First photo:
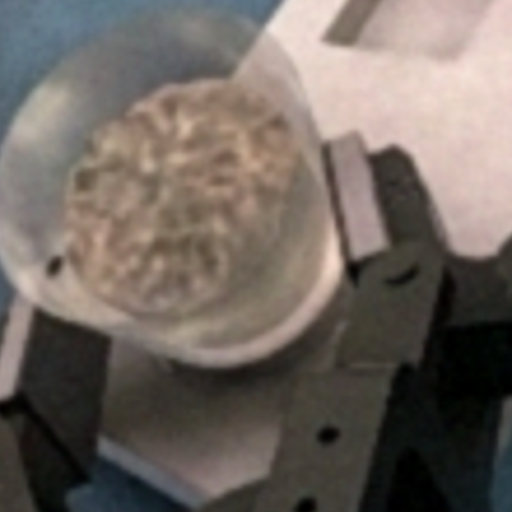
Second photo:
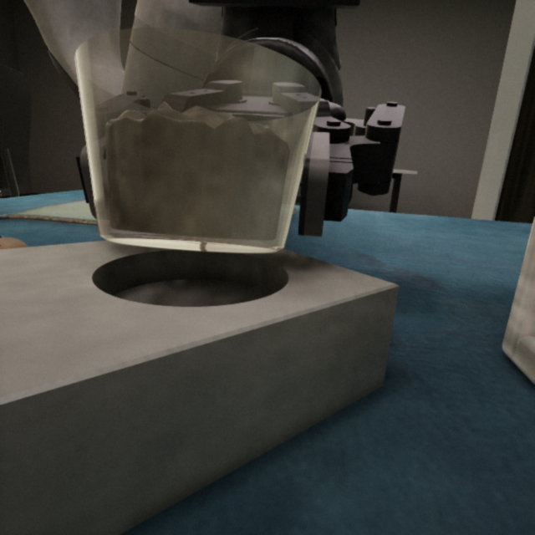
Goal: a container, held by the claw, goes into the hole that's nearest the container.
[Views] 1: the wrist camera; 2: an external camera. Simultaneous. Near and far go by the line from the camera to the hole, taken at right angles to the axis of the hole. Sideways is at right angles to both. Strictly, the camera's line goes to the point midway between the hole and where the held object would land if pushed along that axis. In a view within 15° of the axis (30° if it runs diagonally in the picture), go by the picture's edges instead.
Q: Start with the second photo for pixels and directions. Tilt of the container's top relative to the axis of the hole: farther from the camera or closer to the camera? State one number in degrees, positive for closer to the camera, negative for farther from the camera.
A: -10
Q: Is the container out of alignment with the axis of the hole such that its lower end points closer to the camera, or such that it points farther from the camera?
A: Closer
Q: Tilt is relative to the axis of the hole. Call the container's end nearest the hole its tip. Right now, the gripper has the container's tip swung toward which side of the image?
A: Left
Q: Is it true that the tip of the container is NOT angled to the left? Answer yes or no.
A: no
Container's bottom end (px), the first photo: [233, 249]
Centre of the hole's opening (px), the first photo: [249, 268]
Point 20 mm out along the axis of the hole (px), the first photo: [205, 212]
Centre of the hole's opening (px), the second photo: [195, 271]
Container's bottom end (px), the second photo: [195, 245]
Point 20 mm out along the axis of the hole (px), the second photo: [195, 197]
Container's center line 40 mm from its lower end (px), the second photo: [204, 89]
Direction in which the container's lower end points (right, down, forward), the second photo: [-0.08, 0.99, 0.10]
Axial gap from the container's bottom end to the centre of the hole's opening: 7 mm
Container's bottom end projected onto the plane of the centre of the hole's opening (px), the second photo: [195, 271]
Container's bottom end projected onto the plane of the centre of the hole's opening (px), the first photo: [249, 269]
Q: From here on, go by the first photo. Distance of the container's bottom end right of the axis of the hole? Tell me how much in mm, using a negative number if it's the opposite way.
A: 0
